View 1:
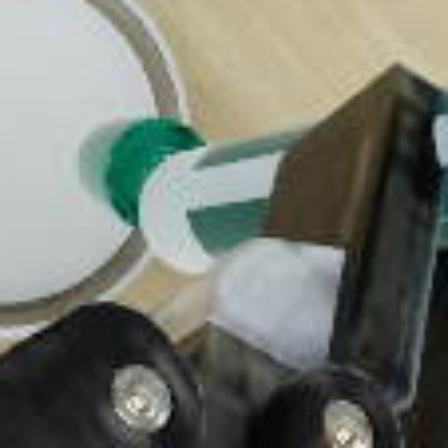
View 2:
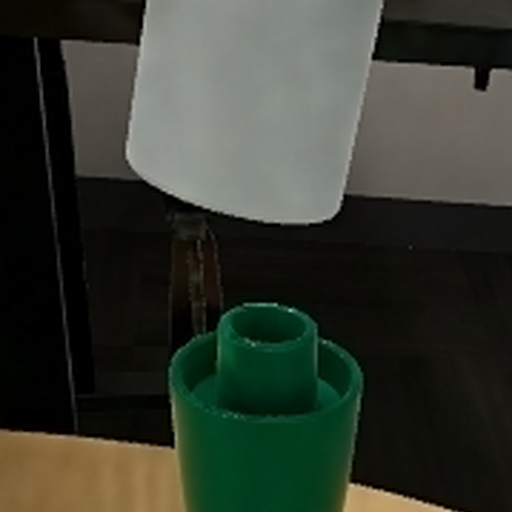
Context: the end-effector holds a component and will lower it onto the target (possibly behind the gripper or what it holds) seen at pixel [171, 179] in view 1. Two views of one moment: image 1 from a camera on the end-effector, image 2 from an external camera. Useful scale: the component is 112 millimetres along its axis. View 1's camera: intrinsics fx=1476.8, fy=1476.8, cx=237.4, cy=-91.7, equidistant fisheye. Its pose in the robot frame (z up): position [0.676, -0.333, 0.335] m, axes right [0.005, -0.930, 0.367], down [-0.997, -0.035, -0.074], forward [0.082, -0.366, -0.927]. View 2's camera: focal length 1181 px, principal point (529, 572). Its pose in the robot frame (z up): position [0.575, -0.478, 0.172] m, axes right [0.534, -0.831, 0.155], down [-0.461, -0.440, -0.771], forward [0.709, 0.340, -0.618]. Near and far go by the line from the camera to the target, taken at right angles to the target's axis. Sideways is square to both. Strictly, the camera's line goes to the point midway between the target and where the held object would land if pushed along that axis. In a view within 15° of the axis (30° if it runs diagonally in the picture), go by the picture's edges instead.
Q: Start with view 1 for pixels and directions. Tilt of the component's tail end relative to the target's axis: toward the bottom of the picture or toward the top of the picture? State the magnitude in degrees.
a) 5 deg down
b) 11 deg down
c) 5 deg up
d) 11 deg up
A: d

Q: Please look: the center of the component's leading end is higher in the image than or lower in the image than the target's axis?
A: lower

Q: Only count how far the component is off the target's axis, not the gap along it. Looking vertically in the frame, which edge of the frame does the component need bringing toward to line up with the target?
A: The top edge
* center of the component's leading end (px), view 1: (195, 211)
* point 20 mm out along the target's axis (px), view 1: (216, 192)
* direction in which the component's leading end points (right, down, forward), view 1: [-0.41, 0.25, 0.88]
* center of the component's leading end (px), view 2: (235, 185)
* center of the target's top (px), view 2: (268, 323)
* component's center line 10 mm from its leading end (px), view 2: (255, 66)
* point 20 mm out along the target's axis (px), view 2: (272, 113)
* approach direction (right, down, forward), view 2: [-0.16, 0.77, 0.62]
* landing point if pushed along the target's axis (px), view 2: (234, 331)
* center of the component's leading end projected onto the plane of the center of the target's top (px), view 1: (164, 201)

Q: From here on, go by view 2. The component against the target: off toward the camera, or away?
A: toward the camera
